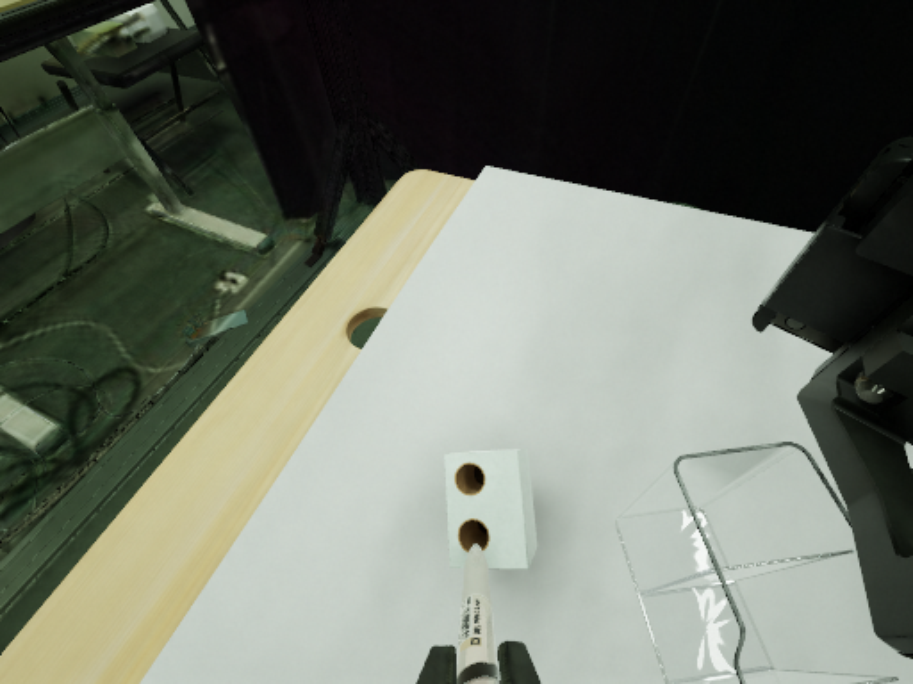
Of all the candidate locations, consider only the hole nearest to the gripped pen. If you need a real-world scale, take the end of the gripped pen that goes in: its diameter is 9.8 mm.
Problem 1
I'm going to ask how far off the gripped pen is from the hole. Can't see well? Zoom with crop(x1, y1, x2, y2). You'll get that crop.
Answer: crop(370, 440, 550, 620)
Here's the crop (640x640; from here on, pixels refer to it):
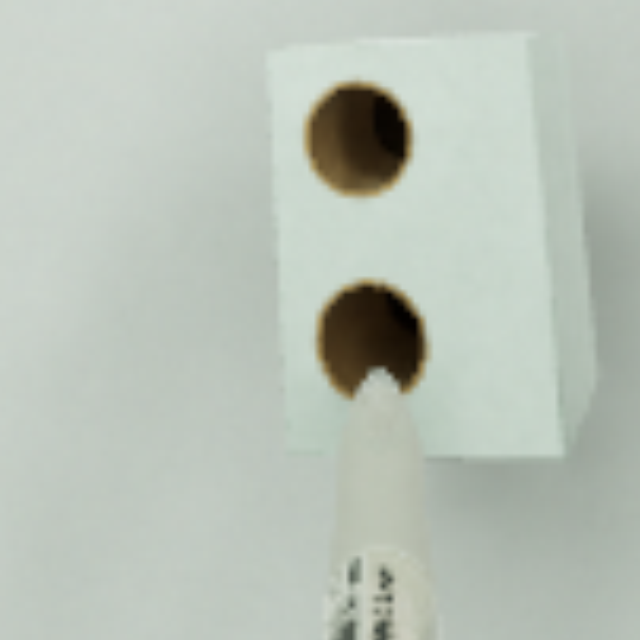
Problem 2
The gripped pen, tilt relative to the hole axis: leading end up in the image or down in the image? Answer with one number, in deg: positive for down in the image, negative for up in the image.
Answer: -7
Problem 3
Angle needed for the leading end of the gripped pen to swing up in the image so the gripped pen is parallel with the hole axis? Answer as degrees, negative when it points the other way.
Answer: -7
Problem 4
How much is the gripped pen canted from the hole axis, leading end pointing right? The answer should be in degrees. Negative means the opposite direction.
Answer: -13
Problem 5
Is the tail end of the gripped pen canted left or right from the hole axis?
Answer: Right
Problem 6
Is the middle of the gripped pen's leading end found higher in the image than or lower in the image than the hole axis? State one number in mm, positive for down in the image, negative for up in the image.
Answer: 4.3
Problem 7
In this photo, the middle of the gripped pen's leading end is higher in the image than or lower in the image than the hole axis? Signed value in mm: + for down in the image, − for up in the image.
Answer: 4.3
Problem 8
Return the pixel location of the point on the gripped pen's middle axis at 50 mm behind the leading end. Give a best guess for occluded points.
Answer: (382, 573)
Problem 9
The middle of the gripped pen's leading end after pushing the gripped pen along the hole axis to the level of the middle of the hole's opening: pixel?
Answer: (384, 378)
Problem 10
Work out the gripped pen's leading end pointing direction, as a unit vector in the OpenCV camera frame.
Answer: [0.04, 0.11, 0.99]
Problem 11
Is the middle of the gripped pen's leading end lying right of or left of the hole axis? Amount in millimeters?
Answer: Right, 1.8 mm
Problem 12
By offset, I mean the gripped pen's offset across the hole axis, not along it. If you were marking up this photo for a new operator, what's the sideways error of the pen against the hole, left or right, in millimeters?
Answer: Right, 1.8 mm
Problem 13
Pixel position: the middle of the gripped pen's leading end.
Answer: (379, 383)
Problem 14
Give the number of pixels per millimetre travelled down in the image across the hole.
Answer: 8.1
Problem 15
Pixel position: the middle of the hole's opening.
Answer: (371, 342)
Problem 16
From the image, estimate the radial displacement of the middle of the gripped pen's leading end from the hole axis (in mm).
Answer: 4.6 mm
